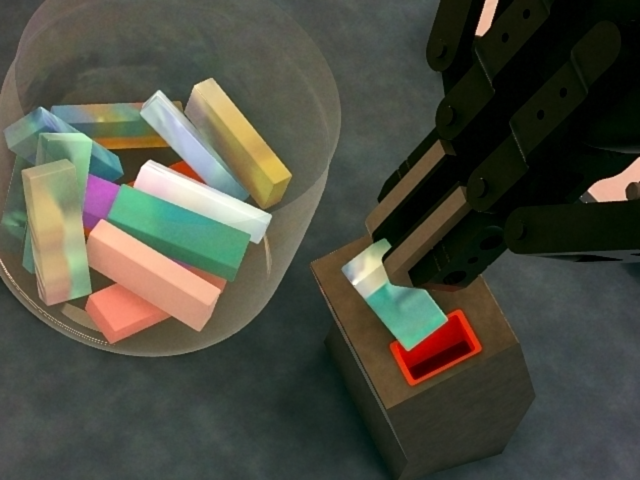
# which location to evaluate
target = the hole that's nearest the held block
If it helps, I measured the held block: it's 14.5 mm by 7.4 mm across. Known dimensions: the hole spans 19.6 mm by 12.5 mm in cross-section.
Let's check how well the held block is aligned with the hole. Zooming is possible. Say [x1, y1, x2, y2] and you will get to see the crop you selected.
[340, 210, 520, 390]
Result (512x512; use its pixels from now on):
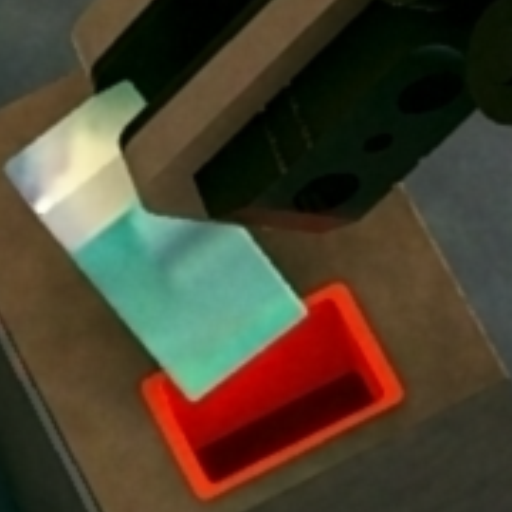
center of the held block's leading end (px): (232, 334)
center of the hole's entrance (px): (271, 390)
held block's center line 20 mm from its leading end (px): (162, 246)
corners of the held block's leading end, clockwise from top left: (155, 354), (271, 265), (310, 314), (193, 405)
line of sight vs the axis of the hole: 24°
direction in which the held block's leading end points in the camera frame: [0.37, 0.46, 0.81]
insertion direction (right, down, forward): [0.19, 0.42, 0.89]
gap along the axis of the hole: 8 mm
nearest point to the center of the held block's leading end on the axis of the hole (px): (260, 360)
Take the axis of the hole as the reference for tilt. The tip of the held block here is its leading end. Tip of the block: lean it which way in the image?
Left
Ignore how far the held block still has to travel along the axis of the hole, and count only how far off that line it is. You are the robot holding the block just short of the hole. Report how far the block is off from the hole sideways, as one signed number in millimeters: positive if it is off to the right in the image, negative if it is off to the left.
-2 mm
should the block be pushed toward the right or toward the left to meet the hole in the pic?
toward the right
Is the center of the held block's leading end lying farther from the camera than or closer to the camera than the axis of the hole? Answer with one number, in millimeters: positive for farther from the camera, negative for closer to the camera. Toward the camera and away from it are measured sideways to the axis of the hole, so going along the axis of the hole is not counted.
4
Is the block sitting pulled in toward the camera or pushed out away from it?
Pushed out away from the camera, 4 mm.
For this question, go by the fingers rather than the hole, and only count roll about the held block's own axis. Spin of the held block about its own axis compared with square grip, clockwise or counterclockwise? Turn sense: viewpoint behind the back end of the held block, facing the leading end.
counterclockwise
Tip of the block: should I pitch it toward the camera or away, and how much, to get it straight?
Away, 7°
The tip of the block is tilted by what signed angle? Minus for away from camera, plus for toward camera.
+7°
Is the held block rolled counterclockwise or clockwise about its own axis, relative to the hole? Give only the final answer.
counterclockwise
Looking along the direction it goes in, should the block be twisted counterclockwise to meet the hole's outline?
No.
